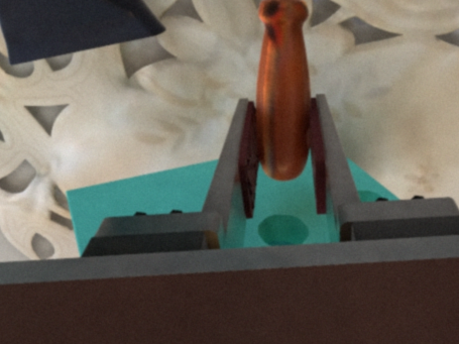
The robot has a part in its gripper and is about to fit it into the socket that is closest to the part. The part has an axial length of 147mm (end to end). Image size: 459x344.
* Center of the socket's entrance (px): (283, 230)
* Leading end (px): (283, 176)
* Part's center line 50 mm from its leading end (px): (283, 45)
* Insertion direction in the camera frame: [-0.10, 0.86, 0.50]
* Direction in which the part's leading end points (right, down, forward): [-0.02, 0.92, 0.40]
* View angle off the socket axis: 49°
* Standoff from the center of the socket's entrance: 28.9 mm
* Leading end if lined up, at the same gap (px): (289, 173)
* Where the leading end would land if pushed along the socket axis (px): (278, 233)
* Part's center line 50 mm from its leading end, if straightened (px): (295, 49)
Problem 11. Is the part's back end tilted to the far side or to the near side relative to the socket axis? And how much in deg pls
Far side, 6°
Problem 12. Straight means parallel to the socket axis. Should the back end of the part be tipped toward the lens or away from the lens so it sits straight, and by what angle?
Toward the lens, 6°
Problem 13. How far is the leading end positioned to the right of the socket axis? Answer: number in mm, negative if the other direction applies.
-2.1
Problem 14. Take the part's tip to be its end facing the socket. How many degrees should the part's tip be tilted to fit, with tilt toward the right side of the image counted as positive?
-5°
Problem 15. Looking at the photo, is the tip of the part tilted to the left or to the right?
To the right.
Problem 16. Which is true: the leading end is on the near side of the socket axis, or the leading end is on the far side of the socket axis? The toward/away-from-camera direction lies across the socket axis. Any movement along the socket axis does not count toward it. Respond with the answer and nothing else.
Near side
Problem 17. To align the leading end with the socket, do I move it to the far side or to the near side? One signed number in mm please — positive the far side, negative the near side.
+2.5
